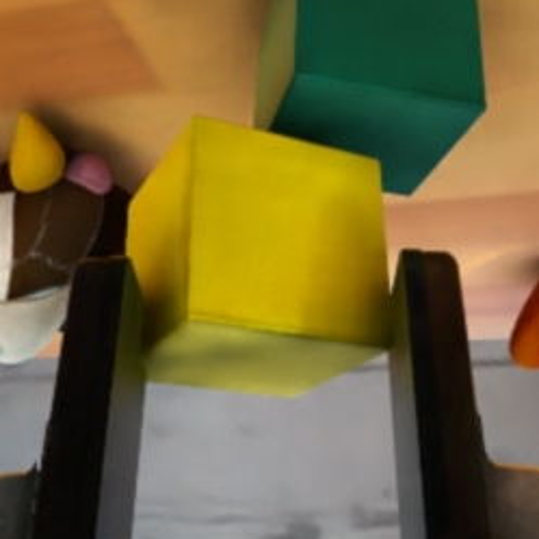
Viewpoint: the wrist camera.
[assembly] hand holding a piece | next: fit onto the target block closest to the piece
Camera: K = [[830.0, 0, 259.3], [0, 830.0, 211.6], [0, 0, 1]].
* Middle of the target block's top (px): (359, 143)
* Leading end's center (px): (248, 181)
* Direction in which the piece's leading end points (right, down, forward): [-0.01, -0.89, 0.45]
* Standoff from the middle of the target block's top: 8 mm
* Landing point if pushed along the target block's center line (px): (251, 138)
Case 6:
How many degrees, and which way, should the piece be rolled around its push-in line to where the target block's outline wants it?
12° counterclockwise.
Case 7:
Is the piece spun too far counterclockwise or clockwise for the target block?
Clockwise
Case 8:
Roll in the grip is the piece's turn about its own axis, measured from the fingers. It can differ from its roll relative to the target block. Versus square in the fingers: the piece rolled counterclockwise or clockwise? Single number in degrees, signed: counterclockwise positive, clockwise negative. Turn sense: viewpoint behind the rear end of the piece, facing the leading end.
-27
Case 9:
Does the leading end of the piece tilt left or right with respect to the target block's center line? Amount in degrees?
3 degrees left
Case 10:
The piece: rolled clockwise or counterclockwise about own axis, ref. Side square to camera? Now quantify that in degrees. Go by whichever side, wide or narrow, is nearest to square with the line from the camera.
25 degrees clockwise
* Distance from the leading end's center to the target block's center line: 17 mm
